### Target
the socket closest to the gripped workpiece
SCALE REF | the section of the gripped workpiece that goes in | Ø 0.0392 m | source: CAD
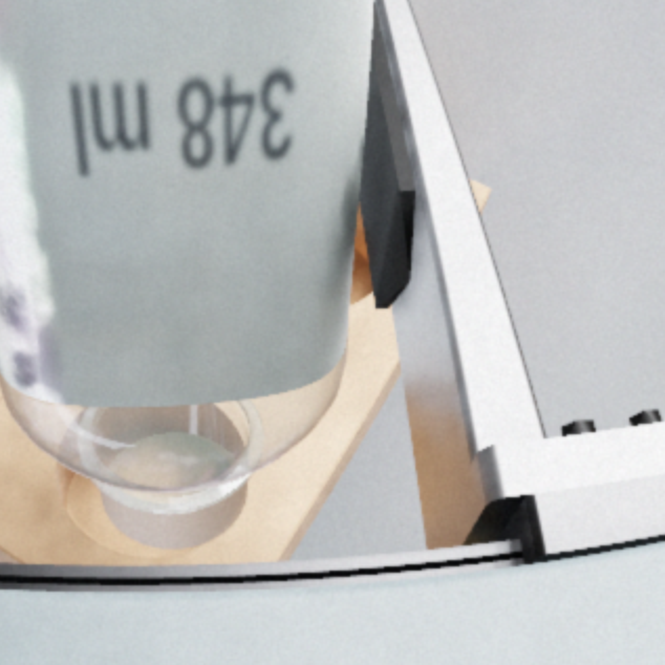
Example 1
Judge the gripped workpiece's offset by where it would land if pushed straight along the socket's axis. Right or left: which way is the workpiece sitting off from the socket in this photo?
right

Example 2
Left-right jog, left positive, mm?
4.8 mm

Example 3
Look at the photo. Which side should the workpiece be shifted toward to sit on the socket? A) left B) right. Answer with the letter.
A

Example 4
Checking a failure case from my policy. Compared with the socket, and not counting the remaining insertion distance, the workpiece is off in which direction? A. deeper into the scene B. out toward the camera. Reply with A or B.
B

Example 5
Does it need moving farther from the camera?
Yes.

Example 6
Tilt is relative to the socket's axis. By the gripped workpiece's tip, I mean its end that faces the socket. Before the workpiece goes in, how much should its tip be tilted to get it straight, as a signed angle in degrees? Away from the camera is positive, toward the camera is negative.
+14°
